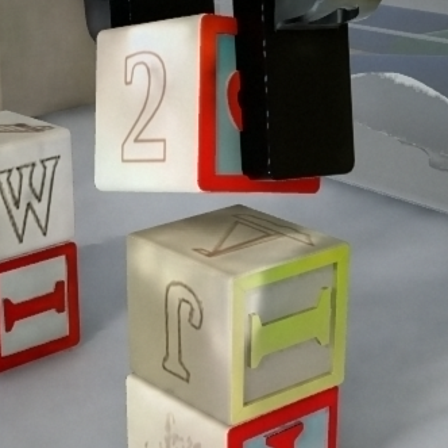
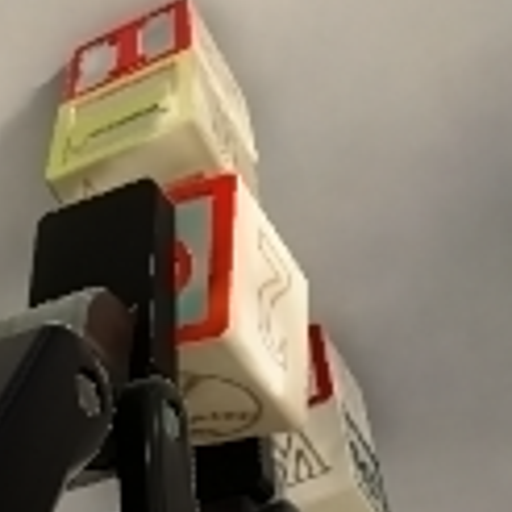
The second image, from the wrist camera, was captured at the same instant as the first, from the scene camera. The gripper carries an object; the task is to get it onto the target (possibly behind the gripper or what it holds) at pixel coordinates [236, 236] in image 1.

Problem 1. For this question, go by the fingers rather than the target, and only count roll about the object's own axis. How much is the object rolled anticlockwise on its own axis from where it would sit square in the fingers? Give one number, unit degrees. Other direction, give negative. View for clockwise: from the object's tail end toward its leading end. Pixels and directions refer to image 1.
-1

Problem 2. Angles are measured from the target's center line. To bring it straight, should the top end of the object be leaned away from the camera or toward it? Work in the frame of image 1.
Lean it 18 degrees toward the camera.

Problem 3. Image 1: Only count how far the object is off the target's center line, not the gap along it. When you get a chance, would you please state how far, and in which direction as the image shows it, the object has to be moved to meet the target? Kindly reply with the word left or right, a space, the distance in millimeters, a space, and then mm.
right 5.7 mm

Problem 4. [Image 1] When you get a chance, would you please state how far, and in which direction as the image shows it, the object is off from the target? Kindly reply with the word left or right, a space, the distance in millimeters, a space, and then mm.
left 5.7 mm

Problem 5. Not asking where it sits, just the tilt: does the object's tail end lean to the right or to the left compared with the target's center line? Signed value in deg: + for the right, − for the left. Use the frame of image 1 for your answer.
1

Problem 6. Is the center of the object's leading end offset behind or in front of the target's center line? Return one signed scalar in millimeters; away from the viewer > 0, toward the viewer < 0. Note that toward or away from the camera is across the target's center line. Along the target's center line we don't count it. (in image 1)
-2.0
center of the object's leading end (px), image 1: (205, 192)
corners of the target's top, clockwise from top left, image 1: (123, 233), (240, 201), (352, 240), (230, 278)
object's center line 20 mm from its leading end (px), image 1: (207, 84)
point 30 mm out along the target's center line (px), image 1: (237, 80)
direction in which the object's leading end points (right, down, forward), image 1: [-0.02, 1.00, 0.05]
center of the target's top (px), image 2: (158, 218)
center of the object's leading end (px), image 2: (193, 246)
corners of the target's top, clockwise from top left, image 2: (41, 182), (197, 115), (269, 251), (123, 308)
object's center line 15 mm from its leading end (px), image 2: (187, 320)
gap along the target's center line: 9.4 mm
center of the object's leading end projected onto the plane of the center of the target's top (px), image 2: (192, 215)
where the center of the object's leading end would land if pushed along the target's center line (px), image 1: (205, 240)
